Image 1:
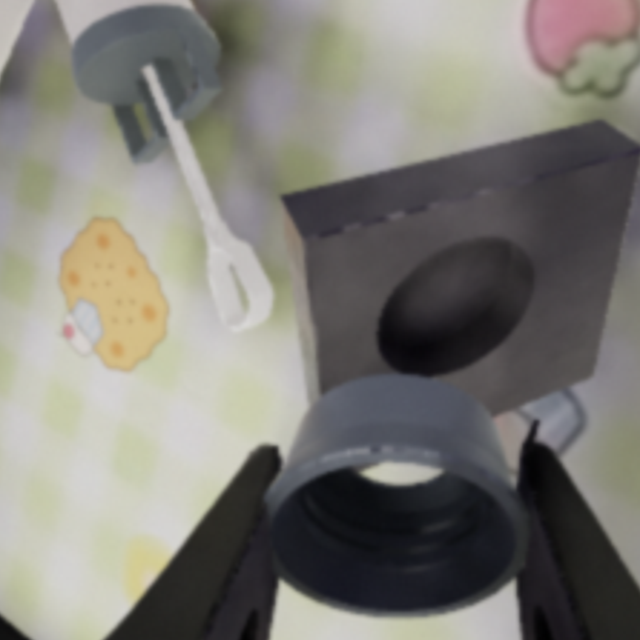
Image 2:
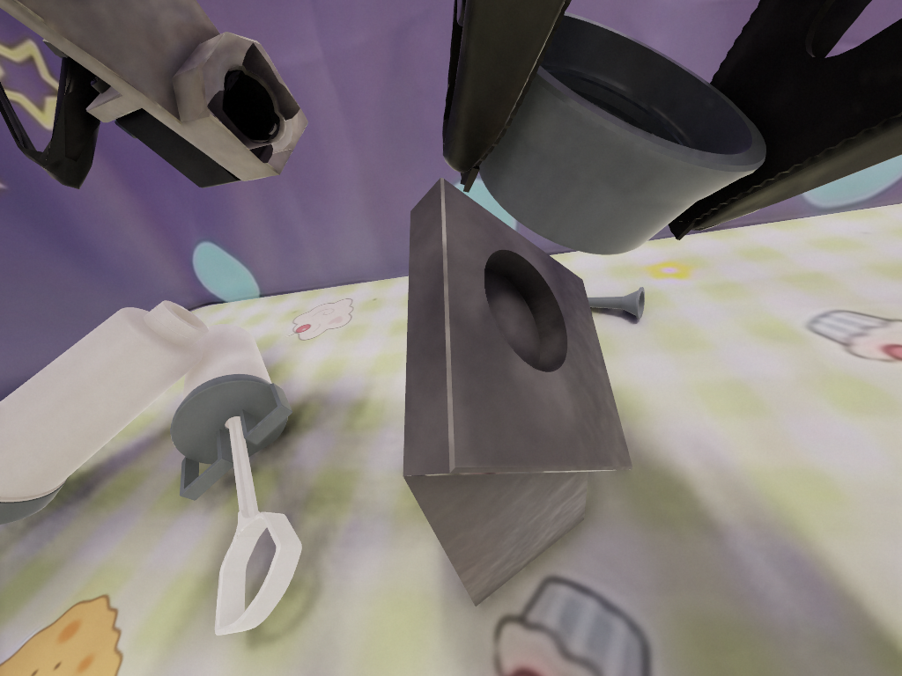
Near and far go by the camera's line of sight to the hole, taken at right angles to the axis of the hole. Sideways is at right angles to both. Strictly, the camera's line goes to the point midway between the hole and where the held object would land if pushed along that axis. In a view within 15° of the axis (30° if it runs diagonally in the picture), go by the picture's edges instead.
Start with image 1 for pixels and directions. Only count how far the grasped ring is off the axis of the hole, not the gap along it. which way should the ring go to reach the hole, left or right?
right
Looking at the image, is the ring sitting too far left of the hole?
Yes
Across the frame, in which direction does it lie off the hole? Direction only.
left
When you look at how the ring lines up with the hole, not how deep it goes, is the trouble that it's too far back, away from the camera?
No
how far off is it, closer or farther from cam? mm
closer, 11.5 mm
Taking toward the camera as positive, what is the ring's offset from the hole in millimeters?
11.5 mm
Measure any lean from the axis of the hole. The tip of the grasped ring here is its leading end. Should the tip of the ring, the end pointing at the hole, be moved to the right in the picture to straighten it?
No
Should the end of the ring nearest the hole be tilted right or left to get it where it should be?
left
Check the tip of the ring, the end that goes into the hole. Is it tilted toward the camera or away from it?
Away from it
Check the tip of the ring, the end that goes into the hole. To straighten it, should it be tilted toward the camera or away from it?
Toward the camera
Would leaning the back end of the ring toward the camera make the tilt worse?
Yes
